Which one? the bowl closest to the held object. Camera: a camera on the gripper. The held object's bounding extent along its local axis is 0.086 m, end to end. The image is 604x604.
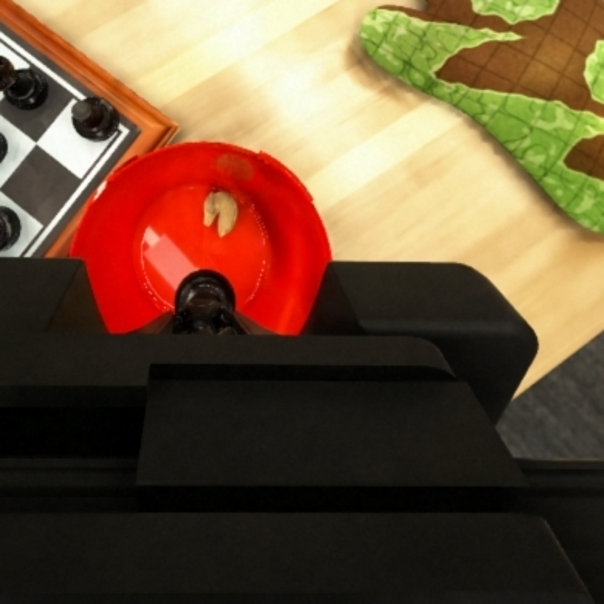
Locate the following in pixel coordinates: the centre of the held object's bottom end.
(205, 301)

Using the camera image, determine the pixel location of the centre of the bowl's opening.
(202, 273)

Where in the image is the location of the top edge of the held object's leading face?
(205, 269)

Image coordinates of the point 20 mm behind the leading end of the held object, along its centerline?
(205, 313)

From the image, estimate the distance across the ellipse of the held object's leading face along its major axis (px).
66 px

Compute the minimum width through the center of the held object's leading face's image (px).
61 px

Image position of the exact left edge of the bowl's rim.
(69, 274)

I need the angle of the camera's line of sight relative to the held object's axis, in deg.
15°

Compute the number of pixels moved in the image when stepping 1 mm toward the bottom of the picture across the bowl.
2.0

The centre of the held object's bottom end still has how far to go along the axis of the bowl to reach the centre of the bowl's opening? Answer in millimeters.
Unclear from nearly end-on: about 0 to 15 mm. A side view would help.

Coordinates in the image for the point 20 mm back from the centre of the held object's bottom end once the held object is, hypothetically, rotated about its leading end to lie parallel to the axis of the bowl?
(205, 314)

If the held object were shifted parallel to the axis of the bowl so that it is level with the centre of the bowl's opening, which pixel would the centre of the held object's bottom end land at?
(205, 299)

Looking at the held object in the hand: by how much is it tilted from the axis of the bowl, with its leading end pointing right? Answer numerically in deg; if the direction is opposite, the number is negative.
0

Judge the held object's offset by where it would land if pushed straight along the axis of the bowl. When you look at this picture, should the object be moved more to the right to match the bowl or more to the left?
left

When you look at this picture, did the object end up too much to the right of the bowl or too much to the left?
right

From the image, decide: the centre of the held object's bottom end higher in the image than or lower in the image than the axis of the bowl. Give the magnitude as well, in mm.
Lower, 13 mm

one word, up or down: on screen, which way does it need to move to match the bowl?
up
